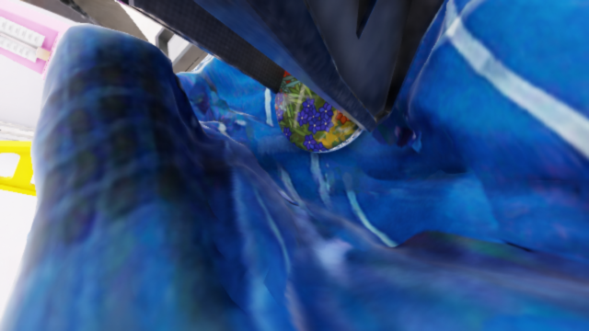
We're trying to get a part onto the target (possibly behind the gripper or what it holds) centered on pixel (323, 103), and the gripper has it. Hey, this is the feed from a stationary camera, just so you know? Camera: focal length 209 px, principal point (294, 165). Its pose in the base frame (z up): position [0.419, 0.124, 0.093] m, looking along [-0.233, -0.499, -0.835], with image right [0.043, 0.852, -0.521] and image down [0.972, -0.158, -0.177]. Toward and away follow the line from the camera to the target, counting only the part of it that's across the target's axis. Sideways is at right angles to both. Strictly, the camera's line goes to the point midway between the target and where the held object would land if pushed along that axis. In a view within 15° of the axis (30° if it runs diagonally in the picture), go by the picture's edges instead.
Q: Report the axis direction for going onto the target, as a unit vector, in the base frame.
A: [0.00, 0.00, -1.00]
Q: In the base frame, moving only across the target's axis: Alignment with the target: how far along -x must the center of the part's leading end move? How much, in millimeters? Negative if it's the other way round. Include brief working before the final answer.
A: Move right ≈ -0.4 mm, along [-0.54, 0.84, 0.00]
Move to the far side ≈ 0.6 mm, along [-0.84, -0.54, 0.00]
x: -0.4 × -0.54 + 0.6 × -0.84 = -0.3 mm
Final answer: 0.3
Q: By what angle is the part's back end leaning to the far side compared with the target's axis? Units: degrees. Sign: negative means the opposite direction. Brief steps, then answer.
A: Leading end at (318, 96)
10 mm back along its center line: (302, 90)
If it were straight, that would be at (306, 83)
The difference has a component of 1.6 px to the near side
At about 2.15 px/mm, that's 1.6 / 2.15 = 0.7 mm
Its back end leans asin(0.7 / 10) = 4° that way, so its leading end points to the far side
Final answer: -4
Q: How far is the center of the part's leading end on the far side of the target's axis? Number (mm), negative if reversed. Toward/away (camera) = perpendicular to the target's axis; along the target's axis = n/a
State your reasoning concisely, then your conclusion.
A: Leading end at (318, 96), target at (323, 103)
Gap along the axis ≈ 6.5 mm
Pushed straight on, it lands at (324, 103)
Its miss has a component of 1.1 px to the near side
Scale that way ≈ 1.95 px/mm
Offset = 1.1 / 1.95 = 0.6 mm
Final answer: -0.6
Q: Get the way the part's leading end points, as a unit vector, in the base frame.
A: [-0.19, 0.16, -0.97]
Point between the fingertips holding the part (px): (304, 109)
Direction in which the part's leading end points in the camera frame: [0.63, -0.04, 0.77]
